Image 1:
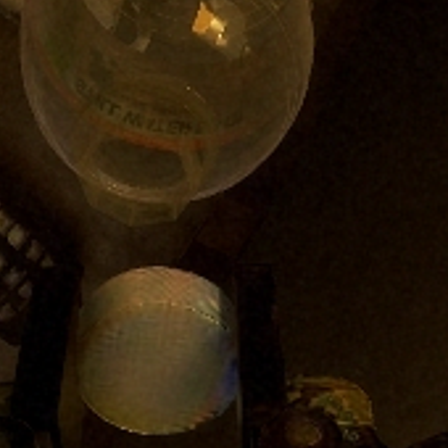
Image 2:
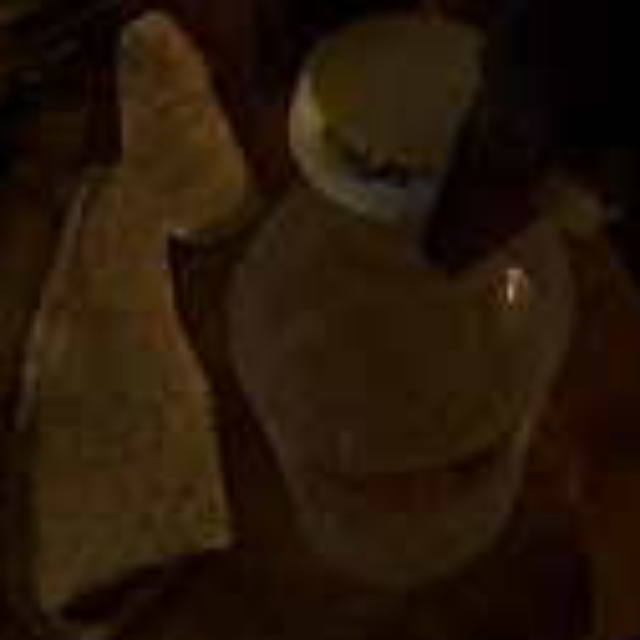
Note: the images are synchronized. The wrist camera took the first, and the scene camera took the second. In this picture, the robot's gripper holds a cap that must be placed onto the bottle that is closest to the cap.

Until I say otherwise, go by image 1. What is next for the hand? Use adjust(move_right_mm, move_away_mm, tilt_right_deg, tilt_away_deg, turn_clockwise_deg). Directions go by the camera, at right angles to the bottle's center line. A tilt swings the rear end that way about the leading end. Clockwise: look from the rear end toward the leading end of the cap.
adjust(-9.7, -5.6, -5, 9, 0)
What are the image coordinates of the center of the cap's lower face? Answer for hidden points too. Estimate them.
(159, 336)
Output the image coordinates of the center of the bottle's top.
(136, 179)
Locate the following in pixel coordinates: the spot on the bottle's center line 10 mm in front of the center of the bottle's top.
(128, 212)
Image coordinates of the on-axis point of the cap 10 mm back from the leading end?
(158, 372)
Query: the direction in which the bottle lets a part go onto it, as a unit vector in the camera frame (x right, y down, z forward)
[0.10, -0.70, 0.71]
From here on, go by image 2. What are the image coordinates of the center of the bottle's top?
(411, 190)
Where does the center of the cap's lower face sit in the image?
(408, 134)
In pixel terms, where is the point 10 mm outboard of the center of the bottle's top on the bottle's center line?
(411, 159)
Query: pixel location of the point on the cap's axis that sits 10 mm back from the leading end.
(422, 93)
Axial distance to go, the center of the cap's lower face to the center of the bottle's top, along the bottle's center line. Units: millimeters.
34.3 mm
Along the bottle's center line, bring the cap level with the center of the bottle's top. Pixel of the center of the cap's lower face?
(408, 248)
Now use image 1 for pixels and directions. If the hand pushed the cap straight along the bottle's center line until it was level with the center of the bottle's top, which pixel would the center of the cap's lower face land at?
(180, 211)
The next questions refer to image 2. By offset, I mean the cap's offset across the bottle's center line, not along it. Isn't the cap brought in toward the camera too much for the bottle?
Yes
